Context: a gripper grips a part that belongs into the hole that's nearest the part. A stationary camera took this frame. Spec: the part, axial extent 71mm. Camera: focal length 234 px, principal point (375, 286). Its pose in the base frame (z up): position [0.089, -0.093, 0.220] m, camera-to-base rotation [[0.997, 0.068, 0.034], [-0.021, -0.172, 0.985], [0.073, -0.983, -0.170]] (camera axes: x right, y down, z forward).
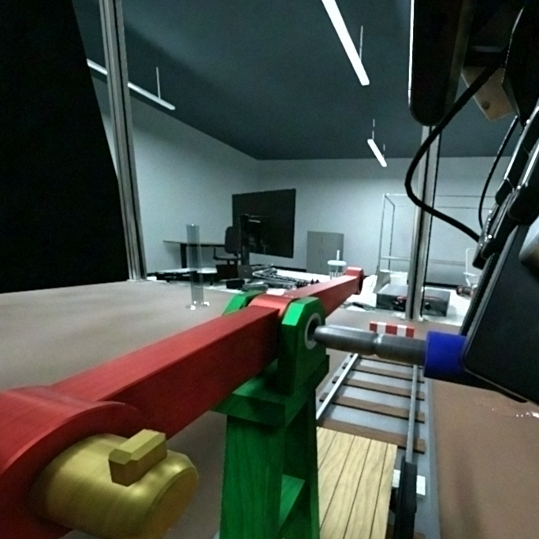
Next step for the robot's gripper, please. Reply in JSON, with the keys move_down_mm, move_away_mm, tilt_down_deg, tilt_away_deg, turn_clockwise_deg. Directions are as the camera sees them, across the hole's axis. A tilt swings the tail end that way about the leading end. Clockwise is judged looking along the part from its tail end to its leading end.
{"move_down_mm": -0.8, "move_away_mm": 8.3, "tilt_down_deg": -1, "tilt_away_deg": -1, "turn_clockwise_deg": 0}
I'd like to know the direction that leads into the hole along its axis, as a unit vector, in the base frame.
[-0.98, 0.22, 0.01]
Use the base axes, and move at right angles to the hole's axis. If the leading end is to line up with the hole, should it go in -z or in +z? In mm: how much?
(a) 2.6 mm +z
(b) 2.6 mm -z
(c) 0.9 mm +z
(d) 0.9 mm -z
b
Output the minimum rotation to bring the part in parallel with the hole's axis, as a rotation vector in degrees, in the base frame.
[0, -1, 0]
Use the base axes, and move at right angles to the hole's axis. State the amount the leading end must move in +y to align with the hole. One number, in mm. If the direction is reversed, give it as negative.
7.8
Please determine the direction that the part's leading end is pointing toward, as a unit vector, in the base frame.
[-0.98, 0.21, 0.03]
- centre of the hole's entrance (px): (313, 330)
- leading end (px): (317, 333)
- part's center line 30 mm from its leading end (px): (420, 352)
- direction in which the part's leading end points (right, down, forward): [-0.98, -0.13, 0.17]
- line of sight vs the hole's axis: 66°
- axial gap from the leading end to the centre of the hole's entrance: 5.1 mm
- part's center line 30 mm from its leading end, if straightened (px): (420, 350)
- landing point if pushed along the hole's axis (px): (301, 331)
